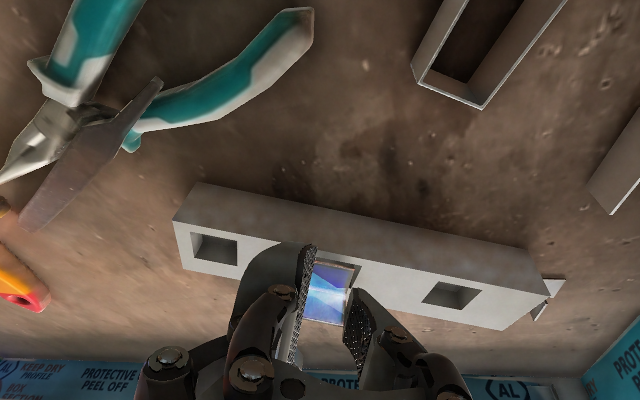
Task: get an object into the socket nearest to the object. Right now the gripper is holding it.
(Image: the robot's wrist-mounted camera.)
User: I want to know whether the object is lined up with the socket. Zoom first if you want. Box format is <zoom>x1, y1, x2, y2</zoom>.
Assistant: <zoom>270, 210, 400, 340</zoom>
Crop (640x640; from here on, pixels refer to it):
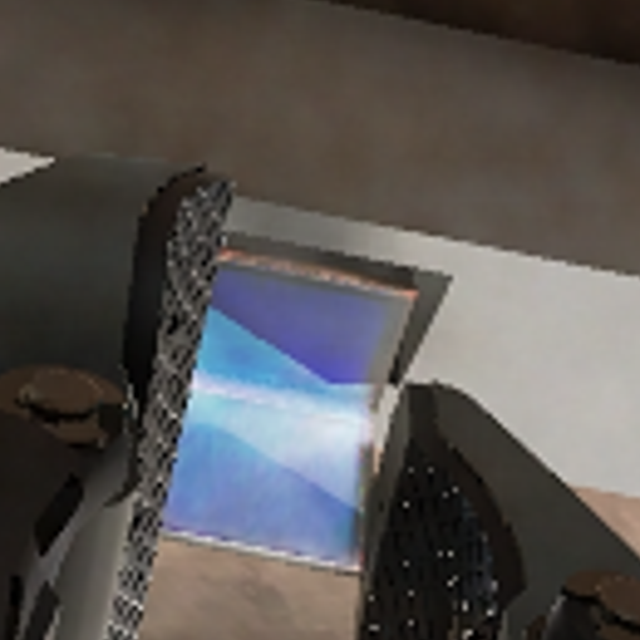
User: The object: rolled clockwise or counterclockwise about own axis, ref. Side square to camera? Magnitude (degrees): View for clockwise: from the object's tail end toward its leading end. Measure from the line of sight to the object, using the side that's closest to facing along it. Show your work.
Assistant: Across its leading end, its midline runs from (186, 314) to (392, 356)
Square to the camera, that would run from (184, 325) to (395, 344)
So it's rolled about 9° clockwise
So: Clockwise, 9 degrees
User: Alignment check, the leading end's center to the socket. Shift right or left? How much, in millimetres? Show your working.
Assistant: Leading end at (289, 335), socket at (318, 313)
Gap along the axis ≈ 8.1 mm
Pushed straight in, it lands at (296, 268)
Its miss has a component of 26.1 px left
Scale that way ≈ 9.47 px/mm
Offset = 26.1 / 9.47 = 2.8 mm
So: Right, 2.8 mm
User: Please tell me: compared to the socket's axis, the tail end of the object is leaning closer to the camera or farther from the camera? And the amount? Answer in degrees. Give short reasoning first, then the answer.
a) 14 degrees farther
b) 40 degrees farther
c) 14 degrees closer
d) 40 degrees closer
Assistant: If it were straight, the object would be seen about 57° from end-on
It's seen about 43° from end-on
Its tail end leans 57 - 43 = 14° closer to the camera, so its leading end points farther from the camera
So: c
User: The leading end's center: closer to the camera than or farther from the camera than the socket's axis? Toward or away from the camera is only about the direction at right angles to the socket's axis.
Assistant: Closer
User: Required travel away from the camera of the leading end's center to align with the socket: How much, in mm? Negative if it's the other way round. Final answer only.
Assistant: 7.6
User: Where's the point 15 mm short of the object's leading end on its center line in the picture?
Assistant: (280, 451)
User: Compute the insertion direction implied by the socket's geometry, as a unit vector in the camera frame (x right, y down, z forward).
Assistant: [0.11, -0.66, 0.74]
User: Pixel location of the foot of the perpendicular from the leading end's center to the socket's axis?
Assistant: (312, 379)
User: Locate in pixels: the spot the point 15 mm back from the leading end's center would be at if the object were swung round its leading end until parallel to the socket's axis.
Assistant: (276, 474)
